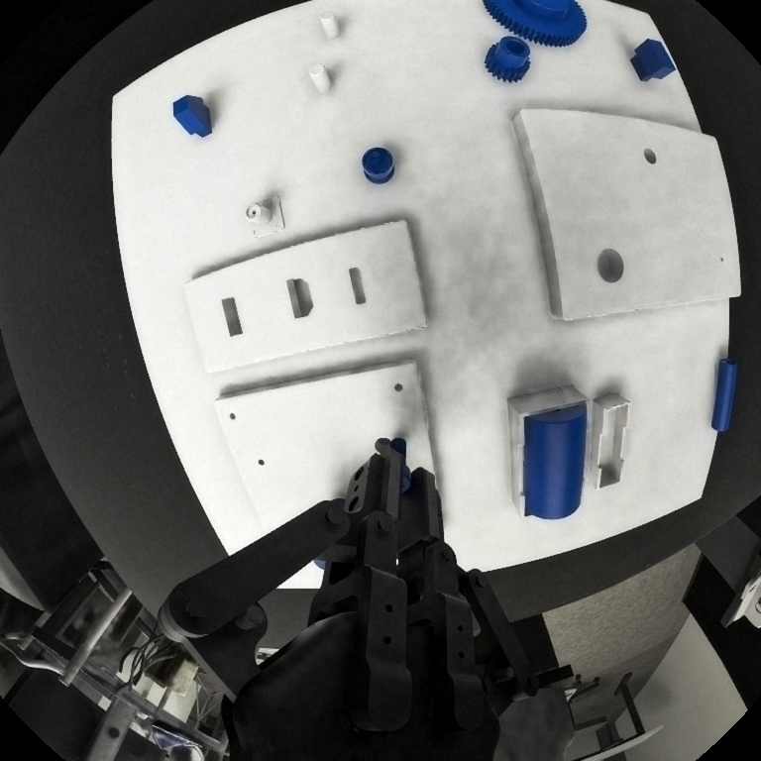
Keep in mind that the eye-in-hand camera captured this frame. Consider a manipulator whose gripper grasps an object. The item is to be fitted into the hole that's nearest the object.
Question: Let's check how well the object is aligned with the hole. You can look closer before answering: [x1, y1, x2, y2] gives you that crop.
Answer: [340, 400, 440, 500]
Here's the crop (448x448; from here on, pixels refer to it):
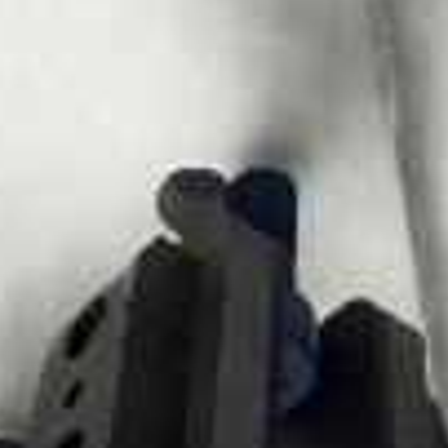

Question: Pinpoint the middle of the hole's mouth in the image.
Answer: (195, 203)

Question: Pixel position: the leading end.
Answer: (261, 192)

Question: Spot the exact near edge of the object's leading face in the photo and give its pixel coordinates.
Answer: (263, 164)

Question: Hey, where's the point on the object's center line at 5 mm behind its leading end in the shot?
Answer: (260, 222)

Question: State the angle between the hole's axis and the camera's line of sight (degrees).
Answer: 28

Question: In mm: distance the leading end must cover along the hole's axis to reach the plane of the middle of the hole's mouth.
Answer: 3 mm

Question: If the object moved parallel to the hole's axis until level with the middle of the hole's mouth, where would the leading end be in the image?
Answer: (261, 182)

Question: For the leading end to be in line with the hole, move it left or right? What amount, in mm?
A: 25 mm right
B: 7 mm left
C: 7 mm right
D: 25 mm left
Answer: B

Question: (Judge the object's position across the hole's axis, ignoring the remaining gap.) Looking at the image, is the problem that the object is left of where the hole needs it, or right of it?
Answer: It's right of it.

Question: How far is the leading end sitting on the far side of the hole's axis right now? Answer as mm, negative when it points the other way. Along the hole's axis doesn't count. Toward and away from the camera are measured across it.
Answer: -3

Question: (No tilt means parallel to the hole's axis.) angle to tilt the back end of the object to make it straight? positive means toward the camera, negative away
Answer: +13°

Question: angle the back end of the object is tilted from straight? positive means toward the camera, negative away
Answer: -13°
